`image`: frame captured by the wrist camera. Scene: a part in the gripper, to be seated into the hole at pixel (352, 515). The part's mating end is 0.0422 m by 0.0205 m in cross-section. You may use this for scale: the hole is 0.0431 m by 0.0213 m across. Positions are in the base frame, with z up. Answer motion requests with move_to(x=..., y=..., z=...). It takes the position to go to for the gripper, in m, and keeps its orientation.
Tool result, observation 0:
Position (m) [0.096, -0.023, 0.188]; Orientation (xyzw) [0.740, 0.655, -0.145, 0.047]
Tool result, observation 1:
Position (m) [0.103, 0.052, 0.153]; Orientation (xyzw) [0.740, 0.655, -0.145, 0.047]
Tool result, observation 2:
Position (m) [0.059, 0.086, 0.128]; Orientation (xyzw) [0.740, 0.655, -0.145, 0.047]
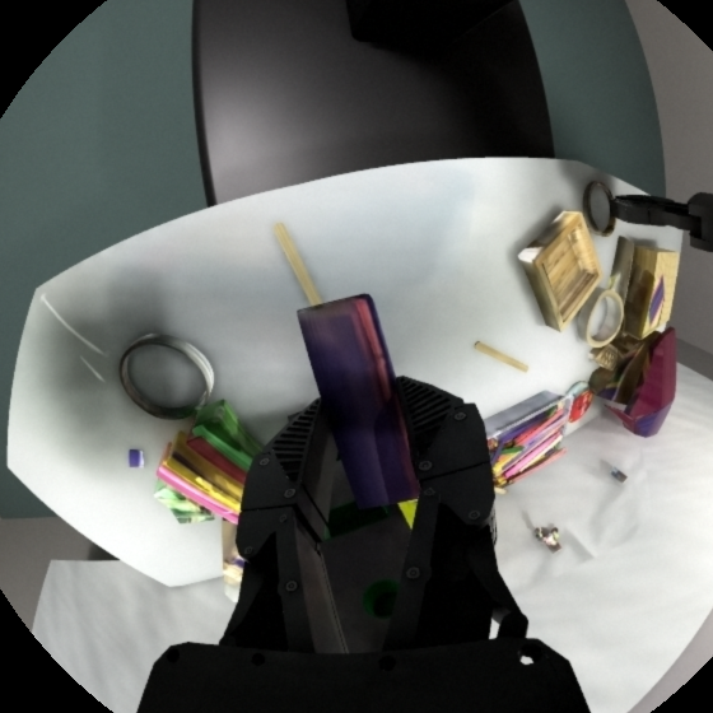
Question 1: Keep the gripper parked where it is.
move_to(x=0.059, y=0.086, z=0.128)

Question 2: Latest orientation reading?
[0.740, 0.655, -0.145, 0.047]

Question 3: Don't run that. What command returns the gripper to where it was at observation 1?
move_to(x=0.103, y=0.052, z=0.153)
